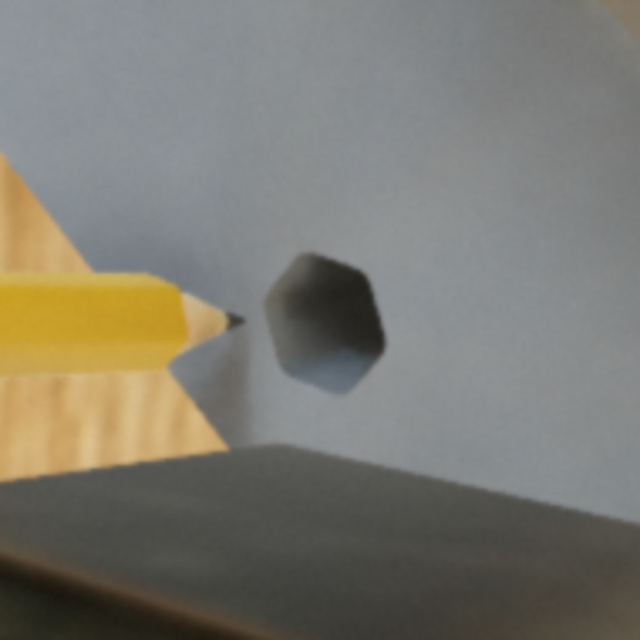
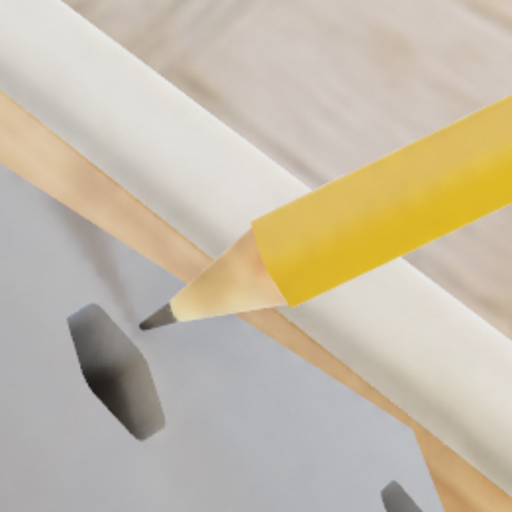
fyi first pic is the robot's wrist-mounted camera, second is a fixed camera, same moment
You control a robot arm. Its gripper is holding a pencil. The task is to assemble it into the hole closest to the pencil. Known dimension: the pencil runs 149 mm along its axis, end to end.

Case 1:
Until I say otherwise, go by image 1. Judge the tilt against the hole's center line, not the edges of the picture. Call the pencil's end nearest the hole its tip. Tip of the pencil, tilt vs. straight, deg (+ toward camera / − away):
1.6°
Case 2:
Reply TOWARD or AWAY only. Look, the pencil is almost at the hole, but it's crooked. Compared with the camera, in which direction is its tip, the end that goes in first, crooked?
TOWARD
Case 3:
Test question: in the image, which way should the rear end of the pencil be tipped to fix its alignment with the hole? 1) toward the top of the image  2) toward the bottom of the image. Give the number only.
2
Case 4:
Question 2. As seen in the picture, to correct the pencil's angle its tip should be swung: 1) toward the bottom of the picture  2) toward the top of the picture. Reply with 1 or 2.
2
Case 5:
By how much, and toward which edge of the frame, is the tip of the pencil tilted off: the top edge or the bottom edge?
6.2° toward the bottom edge
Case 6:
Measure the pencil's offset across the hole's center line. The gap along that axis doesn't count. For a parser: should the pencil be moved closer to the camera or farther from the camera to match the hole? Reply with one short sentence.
It should be moved closer to the camera.
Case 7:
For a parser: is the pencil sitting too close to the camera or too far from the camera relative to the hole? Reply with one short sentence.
It is too far from the camera.
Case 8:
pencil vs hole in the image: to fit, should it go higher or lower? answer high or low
low
